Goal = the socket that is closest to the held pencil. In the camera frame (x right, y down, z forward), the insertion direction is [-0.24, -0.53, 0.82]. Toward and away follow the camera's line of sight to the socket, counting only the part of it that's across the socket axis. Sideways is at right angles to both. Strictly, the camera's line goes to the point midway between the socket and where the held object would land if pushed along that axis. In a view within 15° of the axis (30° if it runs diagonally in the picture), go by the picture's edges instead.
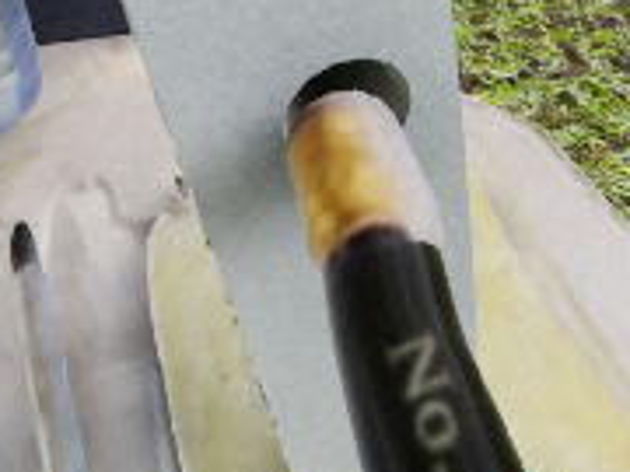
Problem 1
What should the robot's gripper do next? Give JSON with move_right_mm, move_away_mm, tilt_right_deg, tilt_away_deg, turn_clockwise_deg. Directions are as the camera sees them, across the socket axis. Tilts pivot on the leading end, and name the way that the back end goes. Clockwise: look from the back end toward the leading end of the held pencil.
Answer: {"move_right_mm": 2.0, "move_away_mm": -0.1, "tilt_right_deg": 4, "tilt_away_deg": 12, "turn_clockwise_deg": 0}
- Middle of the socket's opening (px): (348, 116)
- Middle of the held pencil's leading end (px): (340, 141)
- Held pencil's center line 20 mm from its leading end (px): (389, 256)
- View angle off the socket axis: 42°
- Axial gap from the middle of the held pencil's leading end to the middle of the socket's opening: 2.4 mm
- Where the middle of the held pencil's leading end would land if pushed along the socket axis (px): (332, 127)
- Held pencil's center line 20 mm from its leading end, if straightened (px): (420, 277)
